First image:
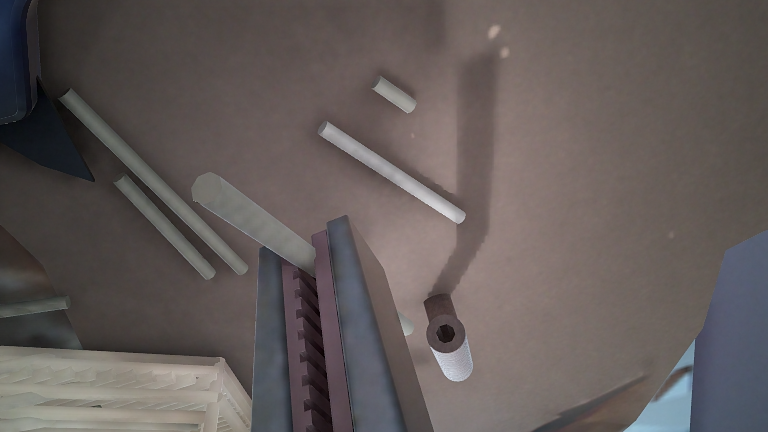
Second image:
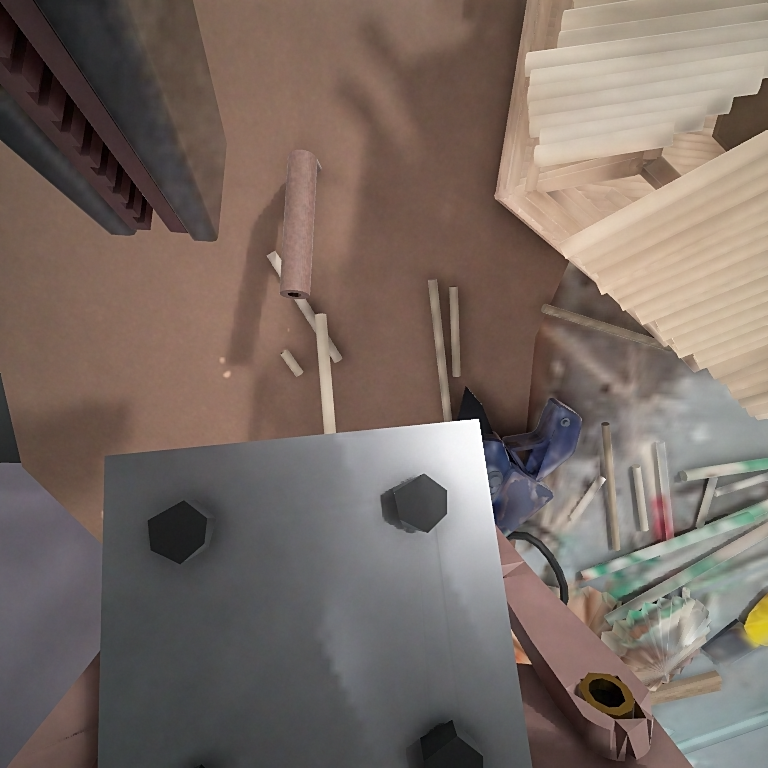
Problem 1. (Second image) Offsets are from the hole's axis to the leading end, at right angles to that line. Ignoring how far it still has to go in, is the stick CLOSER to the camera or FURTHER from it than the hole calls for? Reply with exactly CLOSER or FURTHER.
FURTHER

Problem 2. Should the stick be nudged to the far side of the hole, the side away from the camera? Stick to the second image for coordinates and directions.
No

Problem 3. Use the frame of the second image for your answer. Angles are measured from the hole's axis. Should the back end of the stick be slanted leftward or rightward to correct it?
It should be slanted leftward.

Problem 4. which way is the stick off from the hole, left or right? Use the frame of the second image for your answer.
right

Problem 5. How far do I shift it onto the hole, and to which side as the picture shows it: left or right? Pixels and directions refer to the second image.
9.9 mm to the left

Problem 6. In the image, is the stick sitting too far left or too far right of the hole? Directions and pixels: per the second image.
Right
